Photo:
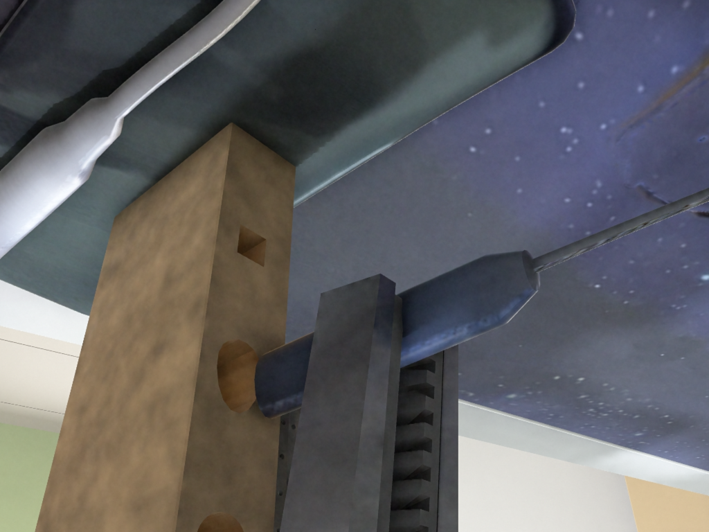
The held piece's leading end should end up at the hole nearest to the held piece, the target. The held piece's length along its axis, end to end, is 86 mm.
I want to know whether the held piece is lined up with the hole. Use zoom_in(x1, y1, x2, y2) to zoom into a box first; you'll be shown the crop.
zoom_in(70, 162, 440, 532)
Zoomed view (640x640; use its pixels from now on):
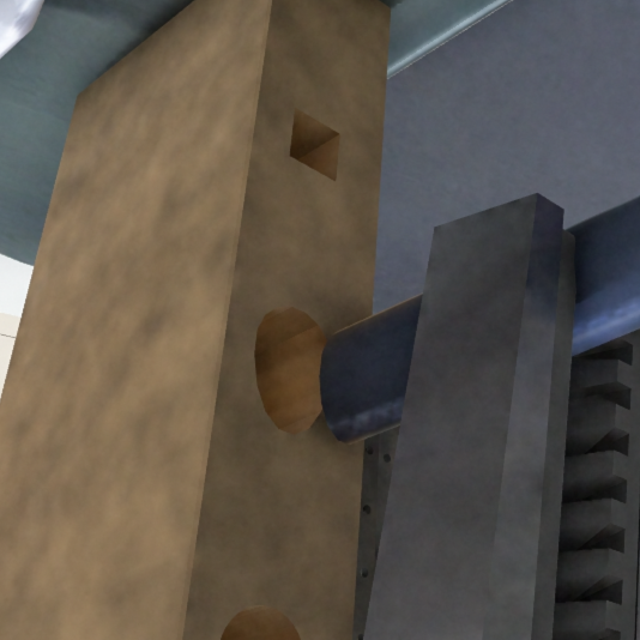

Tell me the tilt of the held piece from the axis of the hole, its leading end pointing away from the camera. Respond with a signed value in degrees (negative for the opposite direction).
1

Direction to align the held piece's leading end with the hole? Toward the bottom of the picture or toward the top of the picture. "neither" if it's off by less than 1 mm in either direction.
up

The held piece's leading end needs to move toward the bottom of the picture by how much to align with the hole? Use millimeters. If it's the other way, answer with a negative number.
-4.0

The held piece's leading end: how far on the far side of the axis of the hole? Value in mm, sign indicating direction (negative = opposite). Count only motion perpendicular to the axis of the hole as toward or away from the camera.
4.6
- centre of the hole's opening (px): [292, 368]
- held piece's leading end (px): [344, 388]
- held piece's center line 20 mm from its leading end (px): [483, 330]
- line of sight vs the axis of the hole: 44°
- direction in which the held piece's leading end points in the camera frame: [-0.73, 0.38, 0.56]
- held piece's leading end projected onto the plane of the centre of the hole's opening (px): [336, 391]
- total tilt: 1°
